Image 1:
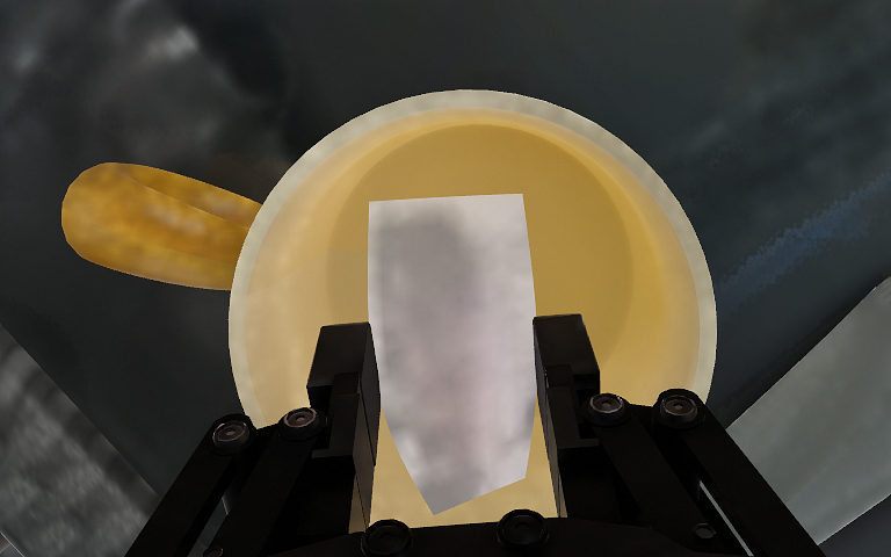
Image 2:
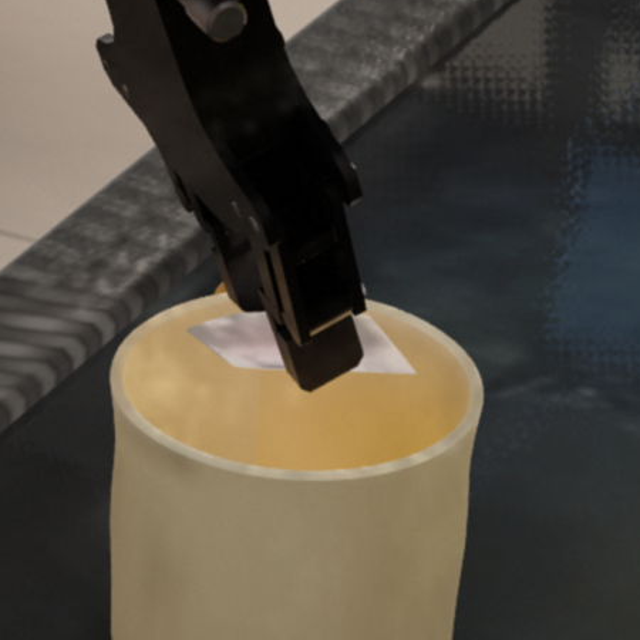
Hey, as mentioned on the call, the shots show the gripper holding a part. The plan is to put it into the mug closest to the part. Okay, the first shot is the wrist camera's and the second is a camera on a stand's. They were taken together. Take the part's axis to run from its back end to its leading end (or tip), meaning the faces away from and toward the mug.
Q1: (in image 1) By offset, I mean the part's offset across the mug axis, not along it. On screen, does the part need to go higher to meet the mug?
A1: Yes
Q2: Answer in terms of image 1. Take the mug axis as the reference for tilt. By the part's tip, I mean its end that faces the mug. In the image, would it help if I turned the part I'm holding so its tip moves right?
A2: Yes
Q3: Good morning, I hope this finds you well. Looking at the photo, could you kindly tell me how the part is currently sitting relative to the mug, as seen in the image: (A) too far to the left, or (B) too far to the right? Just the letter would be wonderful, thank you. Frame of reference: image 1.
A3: A
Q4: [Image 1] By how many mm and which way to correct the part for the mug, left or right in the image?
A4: 2.2 mm right
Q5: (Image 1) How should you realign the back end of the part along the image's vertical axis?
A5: Tilt it down
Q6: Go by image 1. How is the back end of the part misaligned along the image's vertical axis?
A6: Tilted up
